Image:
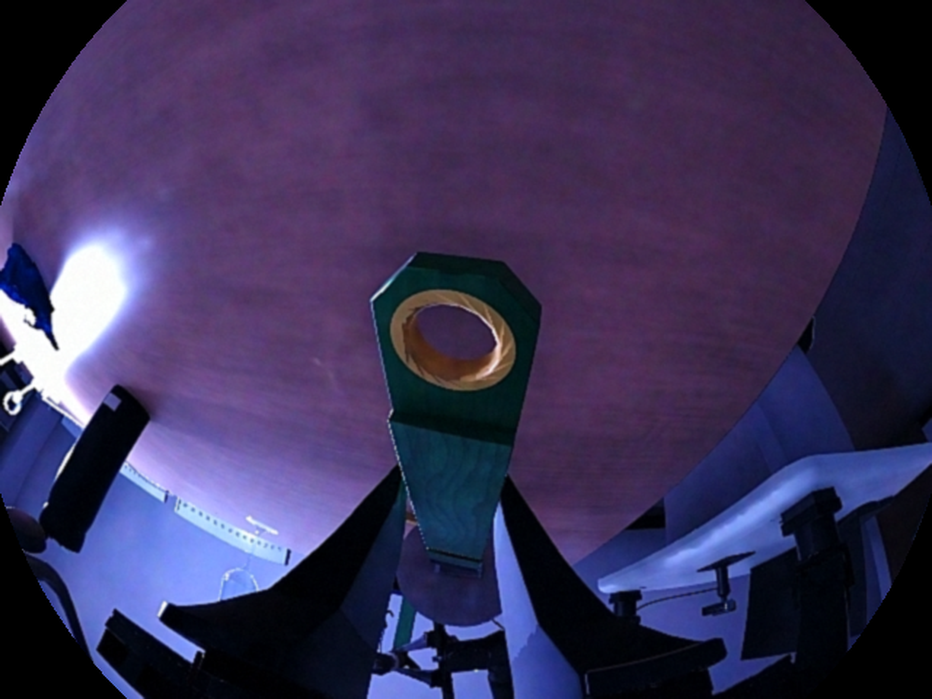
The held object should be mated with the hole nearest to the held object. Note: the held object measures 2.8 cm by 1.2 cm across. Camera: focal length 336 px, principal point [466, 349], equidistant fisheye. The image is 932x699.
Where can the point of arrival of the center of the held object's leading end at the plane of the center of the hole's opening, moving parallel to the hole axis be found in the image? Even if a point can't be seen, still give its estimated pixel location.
[458, 564]

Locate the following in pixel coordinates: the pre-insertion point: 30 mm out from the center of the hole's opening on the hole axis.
[453, 555]

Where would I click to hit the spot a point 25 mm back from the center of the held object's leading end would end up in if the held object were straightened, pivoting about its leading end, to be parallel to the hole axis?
[451, 549]

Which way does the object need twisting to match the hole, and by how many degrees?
Counterclockwise, 5°

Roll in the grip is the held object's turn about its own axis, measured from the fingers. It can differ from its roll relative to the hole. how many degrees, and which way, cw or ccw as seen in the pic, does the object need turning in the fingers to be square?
10° ccw

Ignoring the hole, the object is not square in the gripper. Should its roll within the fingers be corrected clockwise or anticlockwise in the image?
Anticlockwise

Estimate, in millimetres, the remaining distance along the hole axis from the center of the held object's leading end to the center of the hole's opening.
Unclear when looking along the axis: probably 0 to 21 mm. A side view would settle it.

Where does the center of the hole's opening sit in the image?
[458, 565]

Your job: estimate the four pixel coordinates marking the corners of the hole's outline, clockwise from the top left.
[437, 553], [482, 558], [480, 577], [434, 572]

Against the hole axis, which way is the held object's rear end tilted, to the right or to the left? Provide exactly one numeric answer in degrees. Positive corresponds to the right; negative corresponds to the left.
6

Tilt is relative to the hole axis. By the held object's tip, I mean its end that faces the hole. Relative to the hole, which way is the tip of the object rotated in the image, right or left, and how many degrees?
Left, 6 degrees

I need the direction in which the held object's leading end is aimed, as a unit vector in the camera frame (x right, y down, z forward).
[-0.02, 0.75, 0.66]

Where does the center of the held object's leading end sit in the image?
[456, 559]

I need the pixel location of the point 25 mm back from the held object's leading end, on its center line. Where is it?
[456, 549]

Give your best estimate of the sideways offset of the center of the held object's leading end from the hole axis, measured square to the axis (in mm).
1
